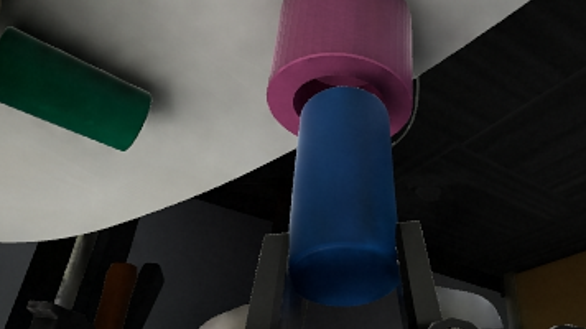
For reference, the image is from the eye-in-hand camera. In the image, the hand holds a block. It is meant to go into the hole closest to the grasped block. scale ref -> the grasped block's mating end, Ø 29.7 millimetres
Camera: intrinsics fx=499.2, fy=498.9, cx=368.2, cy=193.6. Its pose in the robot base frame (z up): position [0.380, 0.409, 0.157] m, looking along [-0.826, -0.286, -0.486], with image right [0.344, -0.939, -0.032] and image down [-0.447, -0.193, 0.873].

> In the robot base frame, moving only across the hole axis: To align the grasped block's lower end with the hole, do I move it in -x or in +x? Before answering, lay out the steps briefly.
Move right ≈ -2.1 mm, along [0.26, -0.97, 0.00]
Move away from the camera ≈ 10.1 mm, along [-0.97, -0.26, 0.00]
x: -2.1 × 0.26 + 10.1 × -0.97 = -10.3 mm
Answer: -x
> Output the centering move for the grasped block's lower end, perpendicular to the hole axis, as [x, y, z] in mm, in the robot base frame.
[-10.3, -0.6, 0.0]
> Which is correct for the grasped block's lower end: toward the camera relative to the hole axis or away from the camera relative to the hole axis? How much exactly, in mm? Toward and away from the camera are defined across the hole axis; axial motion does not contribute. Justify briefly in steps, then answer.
Leading end at (344, 120), hole at (339, 107)
Gap along the axis ≈ 13.7 mm
Pushed straight in, it lands at (347, 89)
Its miss has a component of 18.6 px toward the camera
Scale that way ≈ 1.84 px/mm
Offset = 18.6 / 1.84 = 10.1 mm
Answer: 10.1 mm toward
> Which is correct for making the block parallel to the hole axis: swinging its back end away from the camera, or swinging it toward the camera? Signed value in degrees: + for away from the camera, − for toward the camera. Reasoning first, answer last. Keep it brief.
If it were straight, the block would be seen about 53° from end-on
It's seen about 40° from end-on
Its back end leans 53 - 40 = 13° toward the camera, so its leading end points away from the camera
Answer: 13
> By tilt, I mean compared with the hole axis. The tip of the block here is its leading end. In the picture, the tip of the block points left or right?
left
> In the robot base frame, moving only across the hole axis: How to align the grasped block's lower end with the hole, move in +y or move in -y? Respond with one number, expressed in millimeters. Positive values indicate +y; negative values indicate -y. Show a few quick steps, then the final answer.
Move right ≈ -2.1 mm, along [0.26, -0.97, 0.00]
Move away from the camera ≈ 10.1 mm, along [-0.97, -0.26, 0.00]
y: -2.1 × -0.97 + 10.1 × -0.26 = -0.6 mm
Answer: -0.6
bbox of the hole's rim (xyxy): [293, 75, 386, 134]
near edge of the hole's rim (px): (341, 75)
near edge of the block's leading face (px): (347, 84)
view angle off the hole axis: 51°
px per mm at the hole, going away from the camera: 1.8
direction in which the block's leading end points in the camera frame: [-0.04, -0.75, 0.66]
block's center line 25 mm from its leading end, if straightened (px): (340, 186)
